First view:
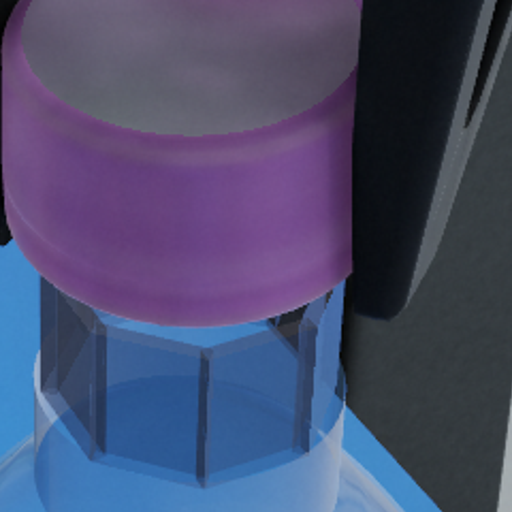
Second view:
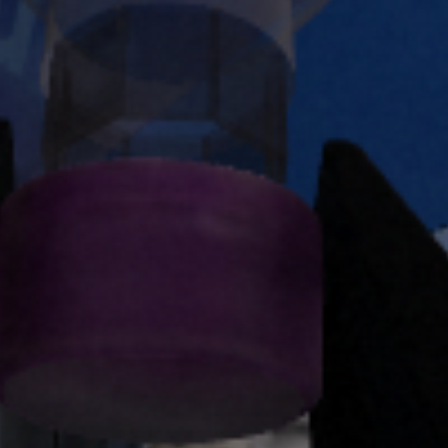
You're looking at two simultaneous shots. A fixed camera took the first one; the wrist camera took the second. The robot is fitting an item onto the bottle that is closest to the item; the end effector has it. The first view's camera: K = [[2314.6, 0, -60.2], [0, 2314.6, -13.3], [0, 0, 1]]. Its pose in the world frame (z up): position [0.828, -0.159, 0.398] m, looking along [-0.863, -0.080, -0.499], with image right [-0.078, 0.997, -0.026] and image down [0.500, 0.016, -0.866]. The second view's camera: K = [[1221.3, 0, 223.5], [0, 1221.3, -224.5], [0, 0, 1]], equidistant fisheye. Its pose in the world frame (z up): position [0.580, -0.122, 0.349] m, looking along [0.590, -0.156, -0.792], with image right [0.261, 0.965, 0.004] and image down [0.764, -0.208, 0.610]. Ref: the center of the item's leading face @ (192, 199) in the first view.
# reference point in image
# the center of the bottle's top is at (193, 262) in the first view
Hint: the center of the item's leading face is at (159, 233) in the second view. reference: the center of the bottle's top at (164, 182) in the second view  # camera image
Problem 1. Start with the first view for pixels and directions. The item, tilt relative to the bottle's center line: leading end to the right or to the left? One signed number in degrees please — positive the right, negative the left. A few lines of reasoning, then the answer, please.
Leading end at (192, 199)
10 mm back along its center line: (192, 101)
If it were straight, that would be at (196, 94)
The difference has a component of 4.0 px to the left
At about 12.91 px/mm, that's 4.0 / 12.91 = 0.3 mm
Its back end leans asin(0.3 / 10) = 2° that way, so its leading end points to the right
Answer: 2

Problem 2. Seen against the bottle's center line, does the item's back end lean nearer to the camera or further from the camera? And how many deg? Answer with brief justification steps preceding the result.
If it were straight, the item would be seen about 55° from end-on
It's seen about 50° from end-on
Its back end leans 55 - 50 = 5° nearer to the camera, so its leading end points further from the camera
Answer: Nearer, 5°

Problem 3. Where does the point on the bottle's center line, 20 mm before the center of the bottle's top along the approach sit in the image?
(200, 53)

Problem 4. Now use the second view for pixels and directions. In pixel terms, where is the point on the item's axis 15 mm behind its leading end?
(153, 383)

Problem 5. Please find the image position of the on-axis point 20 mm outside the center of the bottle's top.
(158, 369)

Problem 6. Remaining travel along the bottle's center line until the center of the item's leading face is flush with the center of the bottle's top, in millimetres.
6.0 mm

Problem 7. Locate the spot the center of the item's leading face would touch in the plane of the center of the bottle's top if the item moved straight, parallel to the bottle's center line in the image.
(161, 180)

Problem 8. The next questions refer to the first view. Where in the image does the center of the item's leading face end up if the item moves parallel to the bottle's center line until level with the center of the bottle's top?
(190, 259)
